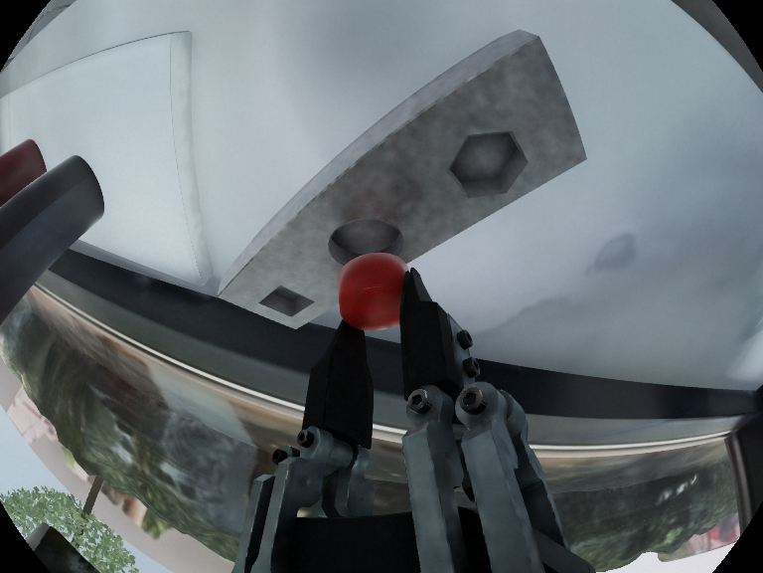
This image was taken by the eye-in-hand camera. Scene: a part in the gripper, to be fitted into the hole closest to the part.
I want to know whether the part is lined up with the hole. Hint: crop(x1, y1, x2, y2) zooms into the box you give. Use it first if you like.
crop(290, 190, 440, 340)
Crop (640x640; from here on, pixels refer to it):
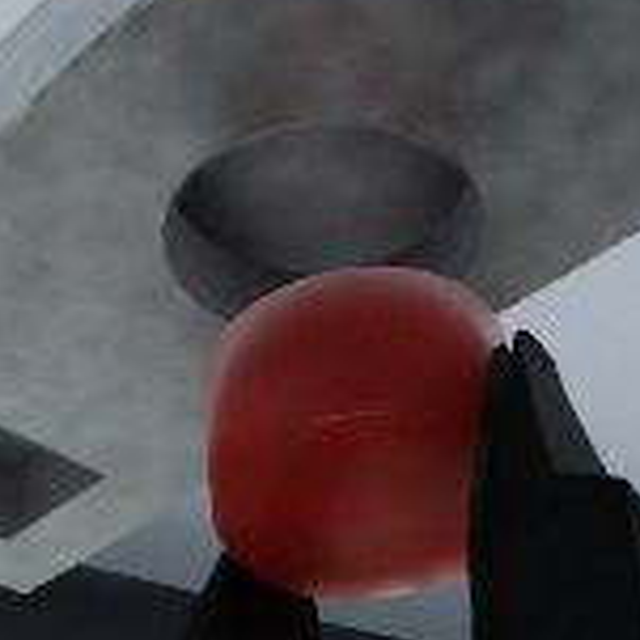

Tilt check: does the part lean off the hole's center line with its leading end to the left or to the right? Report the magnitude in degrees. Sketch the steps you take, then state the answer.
Leading end at (355, 377)
10 mm back along its center line: (370, 457)
If it were straight, that would be at (362, 461)
The difference has a component of 8.5 px to the right
At about 10.49 px/mm, that's 8.5 / 10.49 = 0.8 mm
Its rear end leans asin(0.8 / 10) = 5° that way, so its leading end points to the left
Answer: 5 degrees left

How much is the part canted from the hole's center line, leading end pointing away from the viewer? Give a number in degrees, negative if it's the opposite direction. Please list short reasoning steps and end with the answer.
If it were straight, the part would be seen about 53° from end-on
It's seen about 50° from end-on
Its rear end leans 53 - 50 = 3° toward the viewer, so its leading end points away from the viewer
Answer: 3

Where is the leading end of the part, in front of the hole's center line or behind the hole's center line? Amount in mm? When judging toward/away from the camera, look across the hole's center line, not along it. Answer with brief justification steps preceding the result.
Leading end at (355, 377), hole at (324, 239)
Gap along the axis ≈ 13.4 mm
Pushed straight in, it lands at (346, 276)
Its miss has a component of 39.0 px away from the viewer
Scale that way ≈ 6.4 px/mm
Offset = 39.0 / 6.4 = 6.1 mm
Answer: 6.1 mm behind

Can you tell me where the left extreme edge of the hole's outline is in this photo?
(163, 252)

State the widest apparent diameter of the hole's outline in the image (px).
324

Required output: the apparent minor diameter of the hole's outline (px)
220

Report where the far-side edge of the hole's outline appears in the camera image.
(332, 340)

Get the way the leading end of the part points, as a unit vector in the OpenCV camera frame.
[-0.16, -0.77, 0.62]

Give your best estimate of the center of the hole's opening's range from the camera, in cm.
13.3 cm
